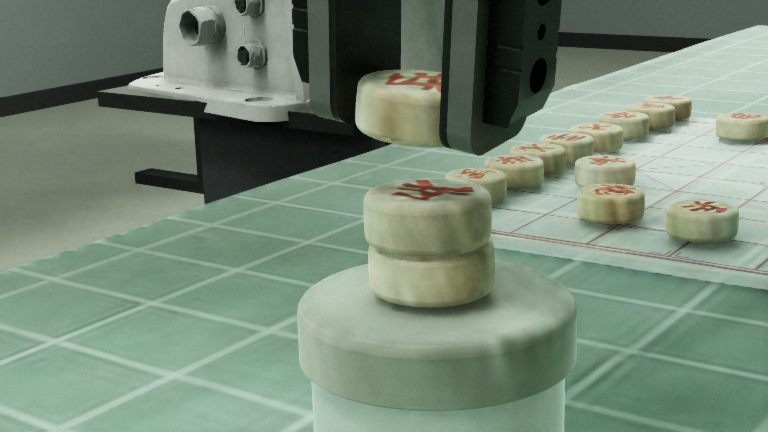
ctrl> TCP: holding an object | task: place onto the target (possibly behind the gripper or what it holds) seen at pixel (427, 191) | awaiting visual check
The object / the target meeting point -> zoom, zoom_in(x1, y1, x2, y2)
zoom_in(290, 20, 530, 260)
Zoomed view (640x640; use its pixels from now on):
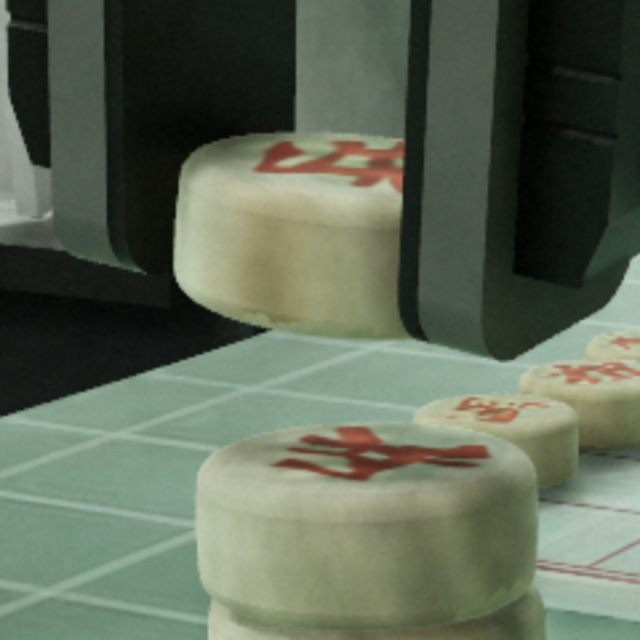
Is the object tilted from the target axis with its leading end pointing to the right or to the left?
Left
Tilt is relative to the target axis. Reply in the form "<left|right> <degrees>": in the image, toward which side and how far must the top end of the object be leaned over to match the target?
left 6
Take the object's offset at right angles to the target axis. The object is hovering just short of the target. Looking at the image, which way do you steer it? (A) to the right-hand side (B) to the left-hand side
A
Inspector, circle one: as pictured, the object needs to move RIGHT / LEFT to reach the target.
Right
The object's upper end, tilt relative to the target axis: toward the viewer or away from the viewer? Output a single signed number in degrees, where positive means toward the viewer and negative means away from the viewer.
4
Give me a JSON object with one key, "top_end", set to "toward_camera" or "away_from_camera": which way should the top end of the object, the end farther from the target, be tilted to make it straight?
{"top_end": "away_from_camera"}
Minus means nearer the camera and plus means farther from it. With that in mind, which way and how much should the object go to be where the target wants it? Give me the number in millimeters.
-2.7 mm
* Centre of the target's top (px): (365, 456)
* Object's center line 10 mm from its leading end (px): (353, 165)
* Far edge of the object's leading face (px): (343, 257)
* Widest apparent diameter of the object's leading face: 339 px
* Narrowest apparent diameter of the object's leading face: 86 px
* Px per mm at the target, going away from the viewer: 3.3
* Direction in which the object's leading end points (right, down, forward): [-0.07, 0.94, 0.32]
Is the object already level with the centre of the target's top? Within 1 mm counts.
No
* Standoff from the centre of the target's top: 11.3 mm
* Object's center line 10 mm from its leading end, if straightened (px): (339, 163)
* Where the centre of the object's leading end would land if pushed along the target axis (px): (345, 448)
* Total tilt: 7°
